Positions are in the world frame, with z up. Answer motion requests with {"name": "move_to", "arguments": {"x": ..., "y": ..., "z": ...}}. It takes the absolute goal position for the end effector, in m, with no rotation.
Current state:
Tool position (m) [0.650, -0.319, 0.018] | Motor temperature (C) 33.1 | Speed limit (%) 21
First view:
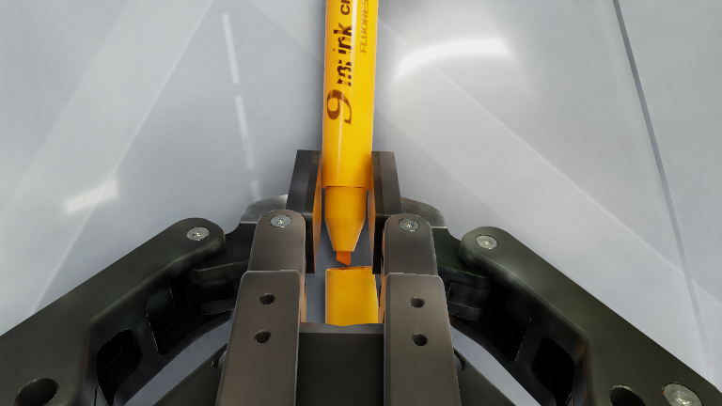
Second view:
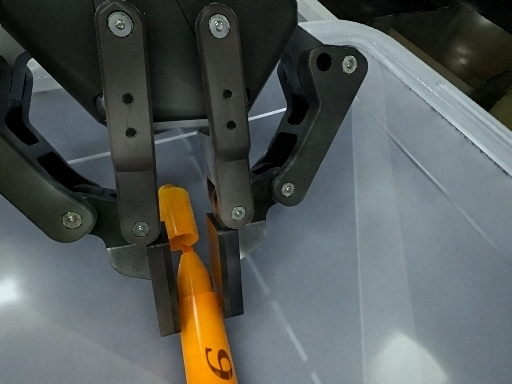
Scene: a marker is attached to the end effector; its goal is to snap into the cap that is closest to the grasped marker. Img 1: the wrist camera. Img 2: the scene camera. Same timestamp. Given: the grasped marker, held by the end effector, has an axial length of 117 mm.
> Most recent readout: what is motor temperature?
33.1 C
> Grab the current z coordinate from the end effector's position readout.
0.018 m
